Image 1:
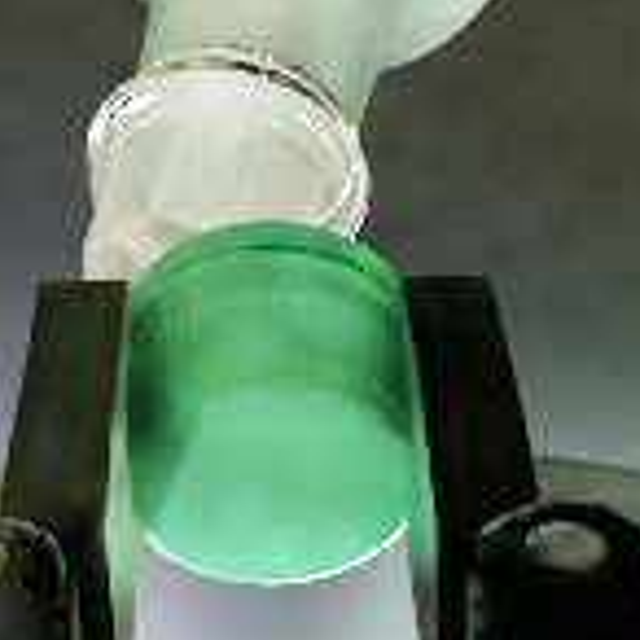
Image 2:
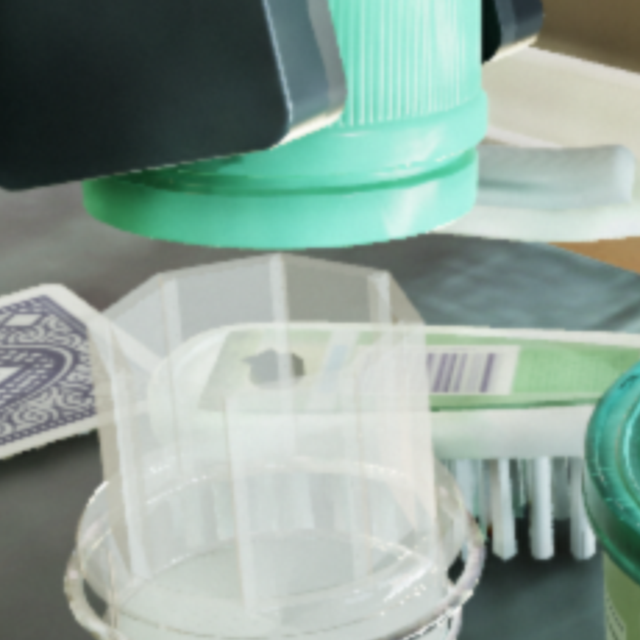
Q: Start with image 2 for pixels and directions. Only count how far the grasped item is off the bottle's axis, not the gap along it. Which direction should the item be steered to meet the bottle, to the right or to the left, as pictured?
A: It should be steered to the left.

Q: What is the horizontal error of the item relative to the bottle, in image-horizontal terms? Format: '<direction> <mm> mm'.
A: right 2.3 mm

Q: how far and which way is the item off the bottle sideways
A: 2.3 mm right

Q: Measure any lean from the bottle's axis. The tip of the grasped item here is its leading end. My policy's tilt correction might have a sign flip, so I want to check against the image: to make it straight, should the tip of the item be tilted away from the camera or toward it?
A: The tip should be tilted away from the camera.

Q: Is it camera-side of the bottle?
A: No.

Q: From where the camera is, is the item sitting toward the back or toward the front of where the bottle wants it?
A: back

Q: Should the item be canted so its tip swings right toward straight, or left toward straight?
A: Right

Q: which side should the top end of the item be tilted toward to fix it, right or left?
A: left

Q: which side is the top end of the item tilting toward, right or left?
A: right
